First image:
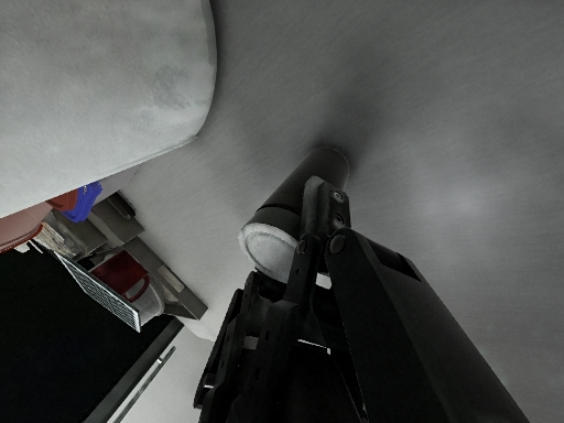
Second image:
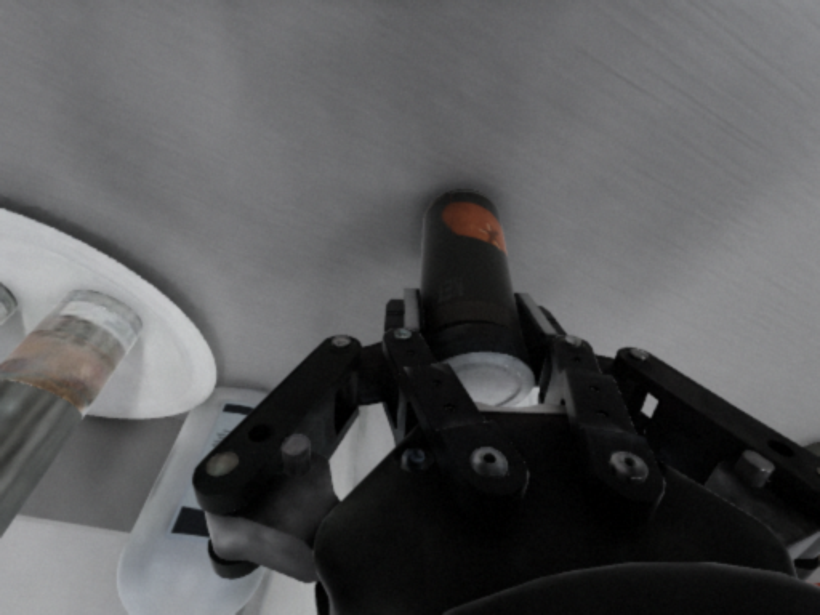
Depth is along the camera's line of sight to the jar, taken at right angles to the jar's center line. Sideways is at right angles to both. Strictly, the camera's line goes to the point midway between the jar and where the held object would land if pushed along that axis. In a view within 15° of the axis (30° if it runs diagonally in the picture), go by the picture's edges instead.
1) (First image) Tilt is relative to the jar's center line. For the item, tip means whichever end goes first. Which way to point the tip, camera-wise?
Away from the camera.
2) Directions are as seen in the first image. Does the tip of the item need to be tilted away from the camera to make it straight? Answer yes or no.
yes
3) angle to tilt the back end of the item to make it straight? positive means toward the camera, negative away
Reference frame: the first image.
+4°
